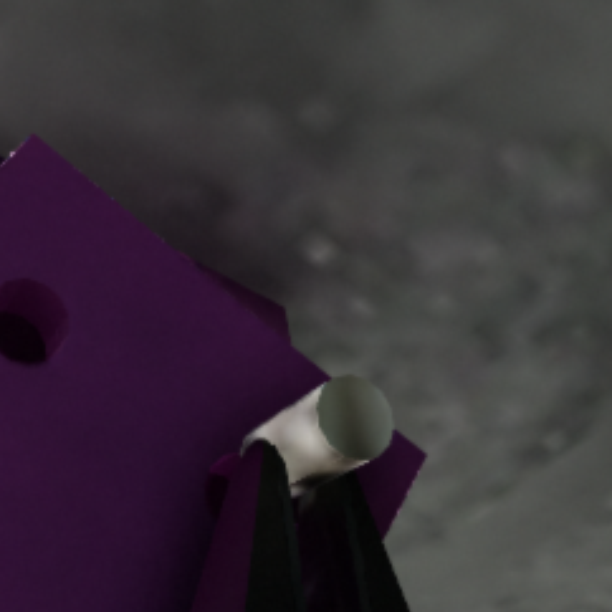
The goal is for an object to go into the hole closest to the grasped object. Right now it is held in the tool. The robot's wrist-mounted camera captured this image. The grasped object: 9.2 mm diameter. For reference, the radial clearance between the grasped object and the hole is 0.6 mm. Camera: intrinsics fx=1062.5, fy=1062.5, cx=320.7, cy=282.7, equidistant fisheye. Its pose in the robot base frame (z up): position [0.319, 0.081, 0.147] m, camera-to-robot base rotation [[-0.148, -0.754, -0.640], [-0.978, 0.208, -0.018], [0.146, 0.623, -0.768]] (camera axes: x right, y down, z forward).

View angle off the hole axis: 28°
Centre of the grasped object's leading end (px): (276, 462)
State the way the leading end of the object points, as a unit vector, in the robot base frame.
[-0.72, 0.54, -0.43]
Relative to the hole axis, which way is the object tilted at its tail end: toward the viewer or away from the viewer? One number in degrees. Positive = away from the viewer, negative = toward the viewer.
1
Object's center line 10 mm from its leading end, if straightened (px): (317, 439)
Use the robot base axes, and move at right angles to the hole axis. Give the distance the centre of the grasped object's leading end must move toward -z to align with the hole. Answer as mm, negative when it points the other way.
-2.9
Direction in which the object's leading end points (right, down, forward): [-0.49, 0.39, 0.78]
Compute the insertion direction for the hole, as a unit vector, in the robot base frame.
[-0.72, 0.53, -0.45]
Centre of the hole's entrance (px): (245, 494)
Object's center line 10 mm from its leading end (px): (318, 438)
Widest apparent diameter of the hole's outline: 88 px
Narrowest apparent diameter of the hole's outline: 77 px
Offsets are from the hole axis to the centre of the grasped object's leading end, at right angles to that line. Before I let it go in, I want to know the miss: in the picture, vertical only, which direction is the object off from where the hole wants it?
Up
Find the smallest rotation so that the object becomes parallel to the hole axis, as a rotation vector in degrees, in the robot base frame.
[-1, -1, 1]
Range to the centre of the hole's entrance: 12.3 cm
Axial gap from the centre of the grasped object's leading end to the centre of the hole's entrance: 4.2 mm
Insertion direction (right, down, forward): [-0.47, 0.38, 0.80]
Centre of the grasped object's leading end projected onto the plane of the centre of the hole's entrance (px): (260, 470)
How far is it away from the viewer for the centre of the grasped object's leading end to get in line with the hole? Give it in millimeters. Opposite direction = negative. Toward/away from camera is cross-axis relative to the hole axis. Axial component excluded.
-3.2
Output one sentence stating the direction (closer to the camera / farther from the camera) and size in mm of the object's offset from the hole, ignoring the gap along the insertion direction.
The object is 3.2 mm farther from the camera.
